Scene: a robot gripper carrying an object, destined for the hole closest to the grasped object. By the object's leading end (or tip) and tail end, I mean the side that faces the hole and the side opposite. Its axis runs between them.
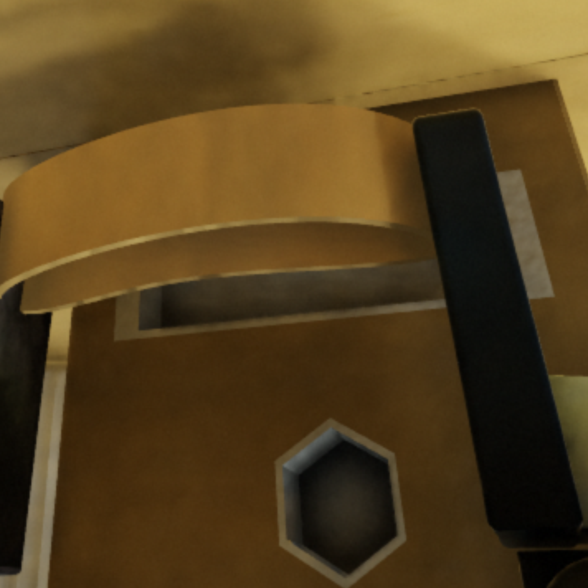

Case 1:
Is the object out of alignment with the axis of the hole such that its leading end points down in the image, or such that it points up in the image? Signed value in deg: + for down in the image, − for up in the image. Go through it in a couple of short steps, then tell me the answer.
Leading end at [219, 236]
10 mm back along its center line: [193, 206]
If it were straight, that would be at [194, 206]
The difference has a component of 0.1 px down in the image
At about 8.5 px/mm, that's 0.1 / 8.5 = 0.0 mm
Its tail end leans asin(0.0 / 10) = 0° that way
Answer: 0
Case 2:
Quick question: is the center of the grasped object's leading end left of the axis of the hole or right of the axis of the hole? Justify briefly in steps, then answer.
Leading end at [219, 236], hole at [315, 256]
Gap along the axis ≈ 33.2 mm
Pushed straight in, it lands at [282, 311]
Its miss has a component of 36.2 px left
Scale that way ≈ 6.34 px/mm
Offset = 36.2 / 6.34 = 5.7 mm
Answer: Left
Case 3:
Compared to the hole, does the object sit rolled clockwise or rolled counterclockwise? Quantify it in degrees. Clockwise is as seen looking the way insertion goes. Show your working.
Across its leading end, its midline runs from [25, 265] to [436, 203]
Matched to the hole, that would run from [26, 261] to [436, 208]
So it's rolled about 1° counterclockwise
Answer: Counterclockwise, 1 deg
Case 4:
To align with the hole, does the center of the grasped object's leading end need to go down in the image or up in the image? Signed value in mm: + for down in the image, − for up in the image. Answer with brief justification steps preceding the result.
Leading end at [219, 236], hole at [315, 256]
Gap along the axis ≈ 33.2 mm
Pushed straight in, it lands at [282, 311]
Its miss has a component of 52.2 px down in the image
Scale that way ≈ 6.64 px/mm
Offset = 52.2 / 6.64 = 7.9 mm
Answer: -7.9
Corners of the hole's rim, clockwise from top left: [142, 227], [495, 180], [522, 291], [138, 330]
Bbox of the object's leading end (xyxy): [20, 153, 447, 316]
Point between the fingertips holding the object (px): [210, 166]
